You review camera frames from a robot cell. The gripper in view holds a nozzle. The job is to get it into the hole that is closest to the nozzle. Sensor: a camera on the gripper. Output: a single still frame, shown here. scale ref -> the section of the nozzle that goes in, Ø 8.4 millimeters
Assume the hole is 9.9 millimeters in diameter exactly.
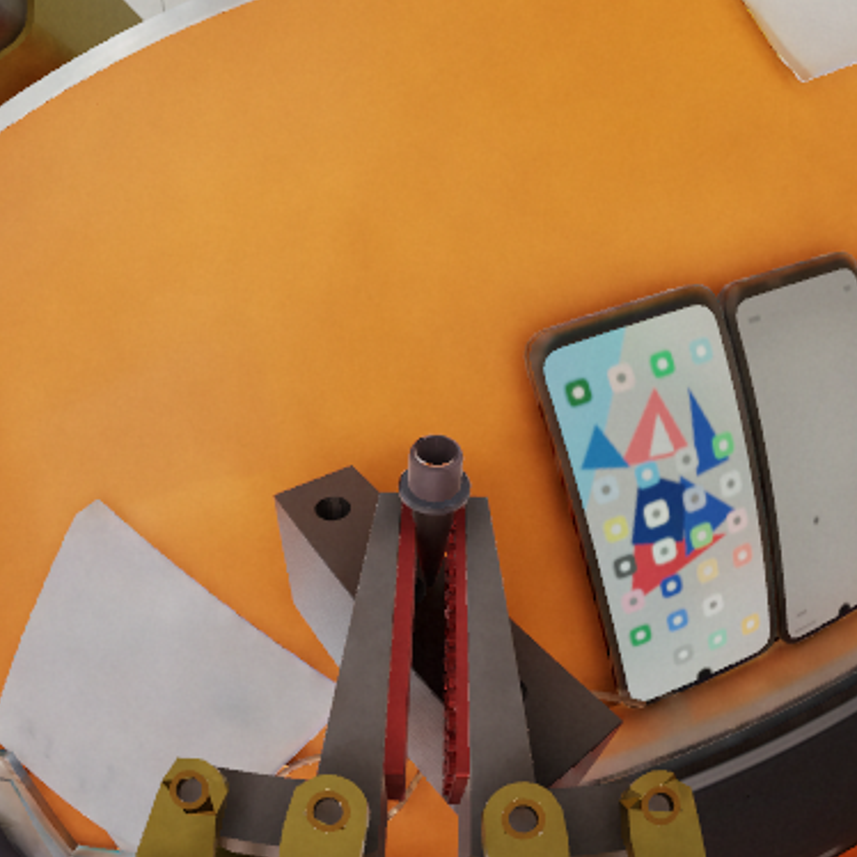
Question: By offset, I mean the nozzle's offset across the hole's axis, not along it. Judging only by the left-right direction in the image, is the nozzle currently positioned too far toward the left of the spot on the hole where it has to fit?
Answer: No

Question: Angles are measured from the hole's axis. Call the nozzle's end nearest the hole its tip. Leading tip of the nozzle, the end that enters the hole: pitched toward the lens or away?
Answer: Away
